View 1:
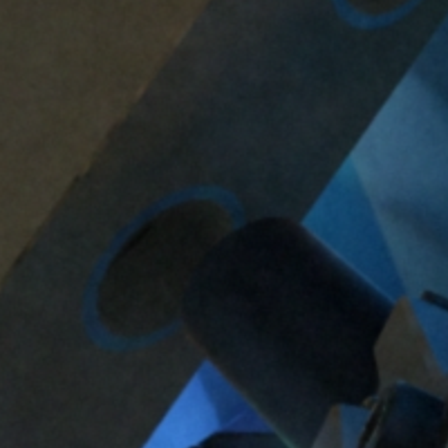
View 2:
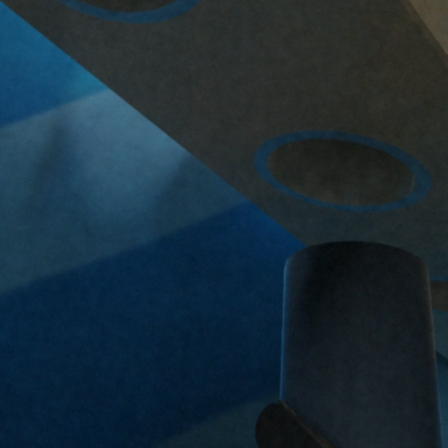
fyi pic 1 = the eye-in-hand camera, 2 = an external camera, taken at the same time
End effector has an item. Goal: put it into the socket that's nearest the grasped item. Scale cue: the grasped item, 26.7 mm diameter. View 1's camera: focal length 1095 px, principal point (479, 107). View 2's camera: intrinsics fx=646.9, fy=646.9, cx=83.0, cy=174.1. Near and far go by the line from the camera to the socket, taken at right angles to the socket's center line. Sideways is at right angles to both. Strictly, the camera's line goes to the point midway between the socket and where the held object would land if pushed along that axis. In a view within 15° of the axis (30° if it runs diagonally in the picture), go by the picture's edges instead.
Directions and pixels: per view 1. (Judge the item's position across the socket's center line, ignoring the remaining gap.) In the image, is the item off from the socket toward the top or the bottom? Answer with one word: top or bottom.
top

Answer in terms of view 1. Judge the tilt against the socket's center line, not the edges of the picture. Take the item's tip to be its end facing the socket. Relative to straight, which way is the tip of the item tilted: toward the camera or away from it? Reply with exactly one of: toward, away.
away

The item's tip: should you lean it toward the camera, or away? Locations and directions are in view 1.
toward
